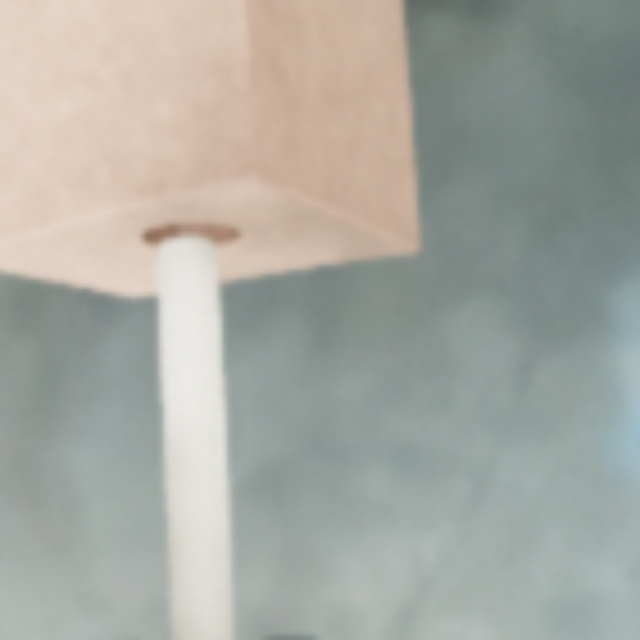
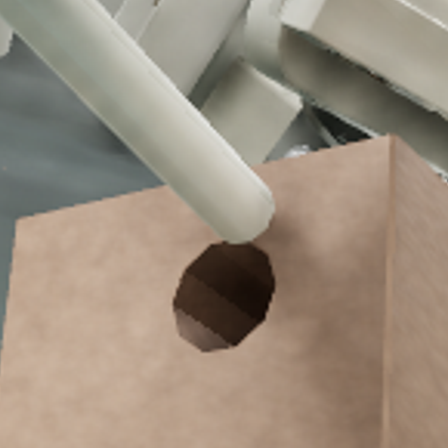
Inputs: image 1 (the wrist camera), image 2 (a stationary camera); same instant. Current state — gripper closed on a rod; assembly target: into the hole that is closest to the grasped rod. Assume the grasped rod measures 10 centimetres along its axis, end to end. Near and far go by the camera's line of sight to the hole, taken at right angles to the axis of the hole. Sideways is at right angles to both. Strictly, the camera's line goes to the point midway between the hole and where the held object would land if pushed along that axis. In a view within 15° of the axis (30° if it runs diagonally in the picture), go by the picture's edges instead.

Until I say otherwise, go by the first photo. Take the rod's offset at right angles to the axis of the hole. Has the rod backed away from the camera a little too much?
No

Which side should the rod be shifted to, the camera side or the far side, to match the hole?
The far side, 6.0 mm.

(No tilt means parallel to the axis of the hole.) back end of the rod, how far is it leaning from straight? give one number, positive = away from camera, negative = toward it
-5°

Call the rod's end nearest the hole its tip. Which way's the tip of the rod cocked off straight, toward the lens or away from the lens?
Away

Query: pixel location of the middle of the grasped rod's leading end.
(186, 246)

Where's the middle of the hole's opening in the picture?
(190, 235)

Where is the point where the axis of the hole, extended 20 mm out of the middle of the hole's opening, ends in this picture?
(198, 440)

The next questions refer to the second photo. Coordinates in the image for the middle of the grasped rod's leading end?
(244, 214)

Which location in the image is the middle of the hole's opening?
(223, 294)

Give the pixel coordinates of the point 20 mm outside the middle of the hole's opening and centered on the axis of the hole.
(72, 188)

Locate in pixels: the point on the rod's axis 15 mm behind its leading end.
(148, 113)

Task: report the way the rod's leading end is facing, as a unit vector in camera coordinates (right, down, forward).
[0.45, 0.46, 0.76]

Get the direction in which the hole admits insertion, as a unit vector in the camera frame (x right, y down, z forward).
[0.51, 0.39, 0.76]

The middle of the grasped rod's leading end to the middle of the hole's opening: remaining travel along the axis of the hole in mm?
2.6 mm

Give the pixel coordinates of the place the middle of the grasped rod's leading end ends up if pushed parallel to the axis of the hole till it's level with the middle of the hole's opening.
(261, 227)

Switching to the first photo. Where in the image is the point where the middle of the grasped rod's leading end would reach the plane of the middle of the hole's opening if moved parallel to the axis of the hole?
(185, 219)
